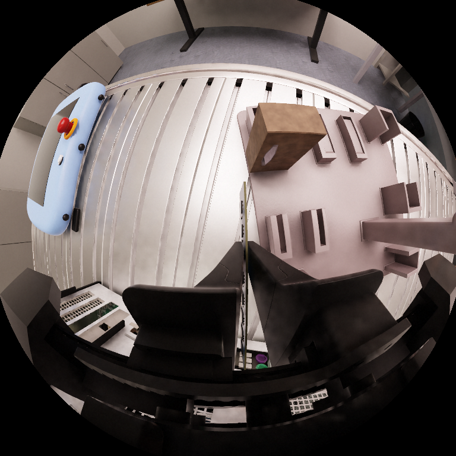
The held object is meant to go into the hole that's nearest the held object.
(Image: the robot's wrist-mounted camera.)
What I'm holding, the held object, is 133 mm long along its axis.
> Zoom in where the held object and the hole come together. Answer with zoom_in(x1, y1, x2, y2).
zoom_in(100, 90, 350, 340)
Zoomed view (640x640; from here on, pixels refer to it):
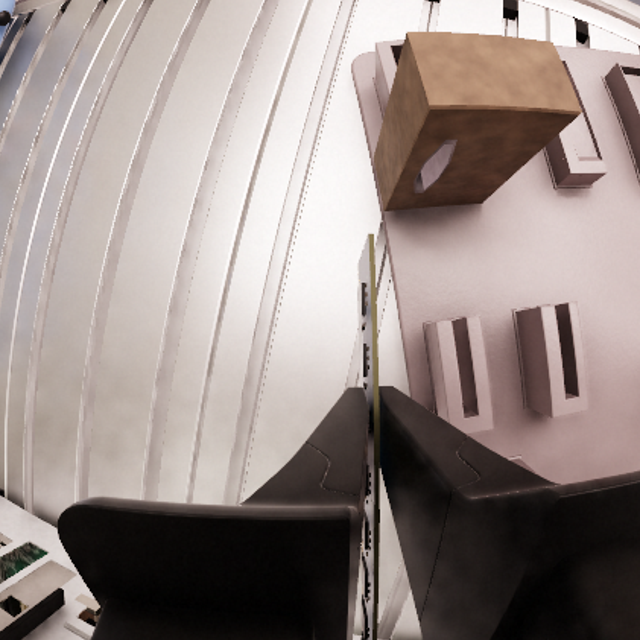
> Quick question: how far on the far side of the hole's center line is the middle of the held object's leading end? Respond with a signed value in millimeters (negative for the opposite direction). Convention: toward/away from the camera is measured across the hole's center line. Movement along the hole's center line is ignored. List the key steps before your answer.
Leading end at (364, 250), hole at (432, 169)
Gap along the axis ≈ 22.6 mm
Pushed straight in, it lands at (351, 172)
Its miss has a component of 11.7 px to the near side
Scale that way ≈ 1.33 px/mm
Offset = 11.7 / 1.33 = 8.8 mm
=> -8.8
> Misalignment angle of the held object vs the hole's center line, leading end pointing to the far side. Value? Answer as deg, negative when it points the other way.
+4
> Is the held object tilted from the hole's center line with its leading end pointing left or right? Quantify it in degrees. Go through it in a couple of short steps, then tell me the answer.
Leading end at (364, 250)
50 mm back along its center line: (369, 442)
If it were straight, that would be at (391, 438)
The difference has a component of 21.0 px left
At about 3.8 px/mm, that's 21.0 / 3.8 = 5.5 mm
Its tail end leans asin(5.5 / 50) = 6° that way, so its leading end points right
=> Right, 6°
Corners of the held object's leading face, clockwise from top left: (368, 232), (373, 232), (361, 264), (357, 264)
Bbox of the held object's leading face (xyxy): [357, 232, 373, 264]
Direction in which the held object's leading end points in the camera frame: [-0.02, -1.00, 0.03]
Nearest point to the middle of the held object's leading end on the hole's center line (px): (448, 243)
